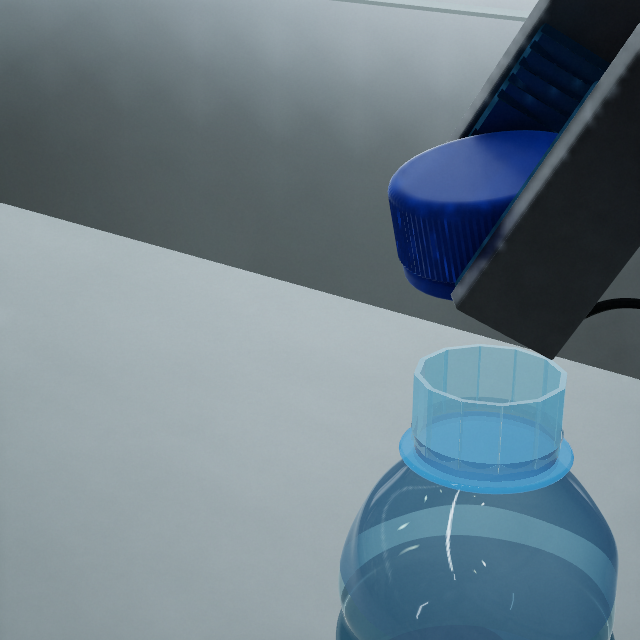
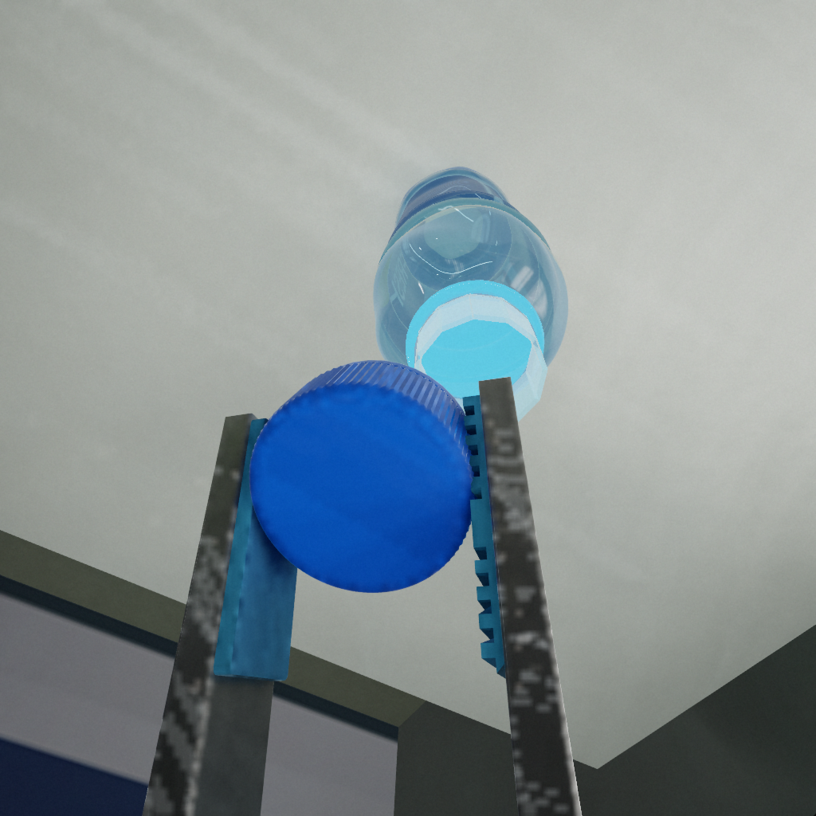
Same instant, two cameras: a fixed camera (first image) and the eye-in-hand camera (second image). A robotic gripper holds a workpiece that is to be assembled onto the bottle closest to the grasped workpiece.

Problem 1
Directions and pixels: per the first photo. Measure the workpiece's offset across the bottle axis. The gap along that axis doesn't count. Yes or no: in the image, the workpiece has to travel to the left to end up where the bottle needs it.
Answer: Yes
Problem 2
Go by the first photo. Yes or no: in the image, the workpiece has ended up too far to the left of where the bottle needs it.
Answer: No
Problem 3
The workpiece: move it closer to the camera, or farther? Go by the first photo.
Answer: Farther
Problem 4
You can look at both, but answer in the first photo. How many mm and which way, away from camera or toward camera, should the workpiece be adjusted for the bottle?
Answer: 23.7 mm away from the camera.
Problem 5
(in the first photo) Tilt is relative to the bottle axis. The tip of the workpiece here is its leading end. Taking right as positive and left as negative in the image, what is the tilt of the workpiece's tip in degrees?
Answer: 11°
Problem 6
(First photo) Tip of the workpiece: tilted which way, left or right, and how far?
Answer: 11° to the right
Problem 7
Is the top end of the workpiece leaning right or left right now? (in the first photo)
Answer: Left
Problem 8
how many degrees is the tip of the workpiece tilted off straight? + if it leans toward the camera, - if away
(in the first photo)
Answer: -7°
